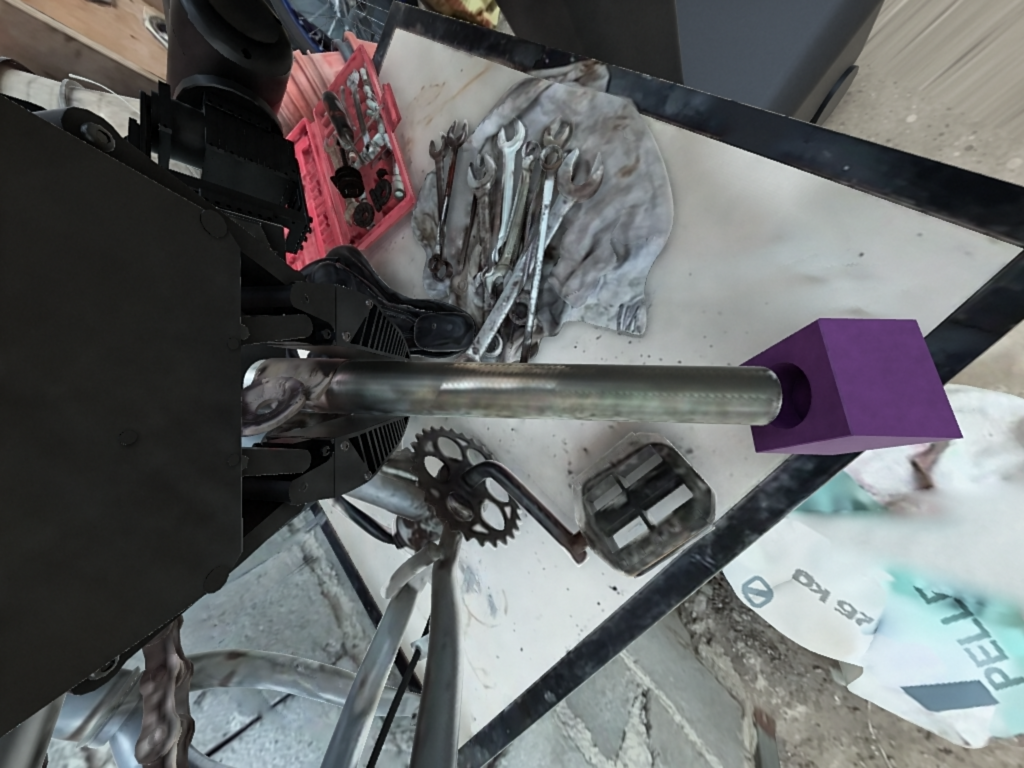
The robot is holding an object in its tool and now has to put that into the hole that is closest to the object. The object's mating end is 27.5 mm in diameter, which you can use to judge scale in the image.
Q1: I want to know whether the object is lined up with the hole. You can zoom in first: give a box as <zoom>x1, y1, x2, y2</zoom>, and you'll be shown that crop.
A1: <zoom>510, 230, 880, 600</zoom>
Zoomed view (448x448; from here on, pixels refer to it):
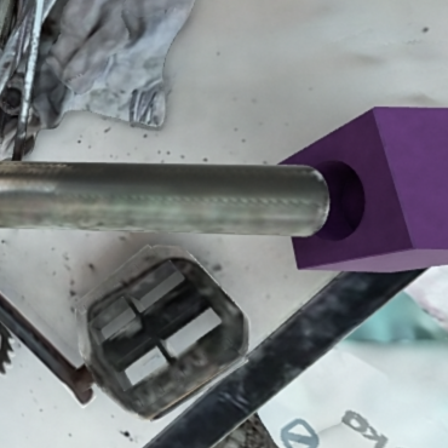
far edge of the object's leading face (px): x=281, y=200
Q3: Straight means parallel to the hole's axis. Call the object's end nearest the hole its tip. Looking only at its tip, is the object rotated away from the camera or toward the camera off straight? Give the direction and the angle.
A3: Toward the camera, 2.5°
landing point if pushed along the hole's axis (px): x=333, y=201
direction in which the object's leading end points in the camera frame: [1.00, 0.02, -0.07]
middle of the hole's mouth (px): x=329, y=200
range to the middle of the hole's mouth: 20.3 cm
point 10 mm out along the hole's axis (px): x=303, y=199
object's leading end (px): x=303, y=200
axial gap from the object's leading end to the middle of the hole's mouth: 11.1 mm
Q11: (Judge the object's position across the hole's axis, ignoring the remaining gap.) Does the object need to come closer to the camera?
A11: No.
